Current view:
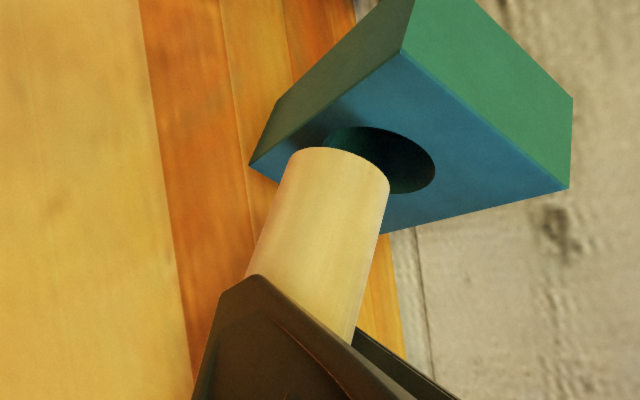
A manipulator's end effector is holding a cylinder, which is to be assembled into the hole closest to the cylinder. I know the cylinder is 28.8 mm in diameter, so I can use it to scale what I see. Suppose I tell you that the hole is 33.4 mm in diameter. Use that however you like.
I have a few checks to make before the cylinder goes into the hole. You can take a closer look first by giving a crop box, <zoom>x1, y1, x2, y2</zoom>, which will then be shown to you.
<zoom>180, 0, 540, 360</zoom>
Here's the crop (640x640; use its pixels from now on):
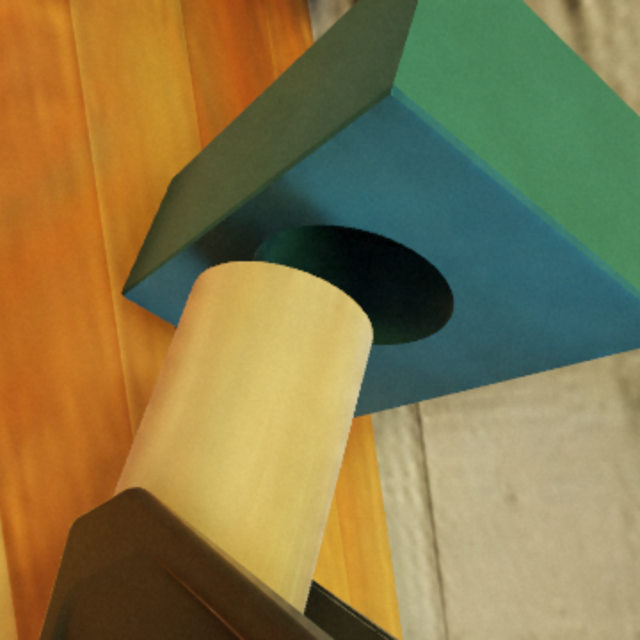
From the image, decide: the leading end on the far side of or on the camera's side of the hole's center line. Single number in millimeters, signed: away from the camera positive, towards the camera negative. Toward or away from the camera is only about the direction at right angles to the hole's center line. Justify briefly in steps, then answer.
Leading end at (282, 313), hole at (349, 291)
Gap along the axis ≈ 9.3 mm
Pushed straight in, it lands at (298, 265)
Its miss has a component of 10.1 px towards the camera
Scale that way ≈ 3.35 px/mm
Offset = 10.1 / 3.35 = 3.0 mm
=> -3.0
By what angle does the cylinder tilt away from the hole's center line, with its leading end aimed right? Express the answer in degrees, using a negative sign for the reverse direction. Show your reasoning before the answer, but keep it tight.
Leading end at (282, 313)
30 mm back along its center line: (224, 495)
If it were straight, that would be at (222, 494)
The difference has a component of 2.1 px right
At about 7.21 px/mm, that's 2.1 / 7.21 = 0.3 mm
Its rear end leans asin(0.3 / 30) = 1° that way, so its leading end points left
=> -1
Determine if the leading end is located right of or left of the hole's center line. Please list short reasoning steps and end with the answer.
Leading end at (282, 313), hole at (349, 291)
Gap along the axis ≈ 9.3 mm
Pushed straight in, it lands at (298, 265)
Its miss has a component of 56.9 px left
Scale that way ≈ 6.17 px/mm
Offset = 56.9 / 6.17 = 9.2 mm
=> left
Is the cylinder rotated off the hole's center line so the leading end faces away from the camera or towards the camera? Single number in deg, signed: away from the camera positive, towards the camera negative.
-1
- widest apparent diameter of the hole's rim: 206 px
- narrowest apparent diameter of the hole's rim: 111 px
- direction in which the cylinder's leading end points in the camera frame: [0.29, -0.87, 0.41]
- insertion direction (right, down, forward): [0.29, -0.86, 0.42]
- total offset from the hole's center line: 9.7 mm
